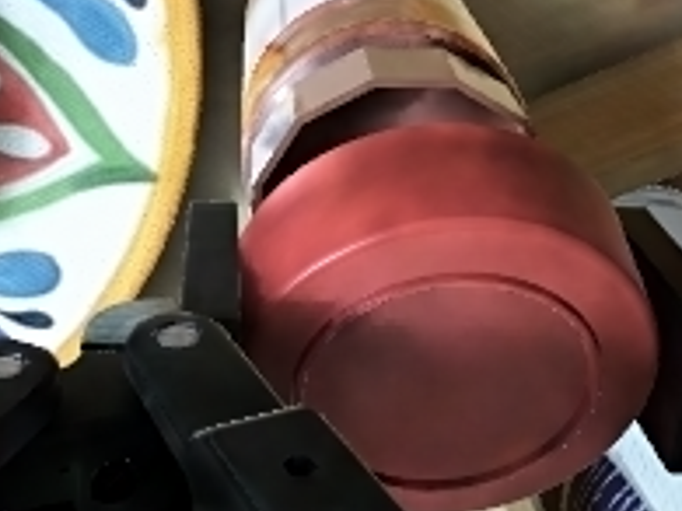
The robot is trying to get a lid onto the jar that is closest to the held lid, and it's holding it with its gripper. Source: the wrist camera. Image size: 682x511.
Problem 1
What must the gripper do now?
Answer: Tilt the lid's tail end 4 deg to the right and 12 deg nearer to the camera, pivoting on its leading end. Shift the lid 0.8 mm nearer to the camera. Then push it straight on.
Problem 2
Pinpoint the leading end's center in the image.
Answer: (424, 286)
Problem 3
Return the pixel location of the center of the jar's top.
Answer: (404, 223)
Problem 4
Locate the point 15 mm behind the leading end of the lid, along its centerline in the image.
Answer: (441, 362)
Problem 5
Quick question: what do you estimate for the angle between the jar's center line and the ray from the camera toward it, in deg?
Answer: 28 deg
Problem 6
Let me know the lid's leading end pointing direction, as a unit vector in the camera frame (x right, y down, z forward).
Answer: [0.00, -0.59, 0.81]
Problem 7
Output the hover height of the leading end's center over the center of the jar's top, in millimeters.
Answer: 18.8 mm
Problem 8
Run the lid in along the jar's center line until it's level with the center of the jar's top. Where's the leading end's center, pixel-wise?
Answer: (405, 227)
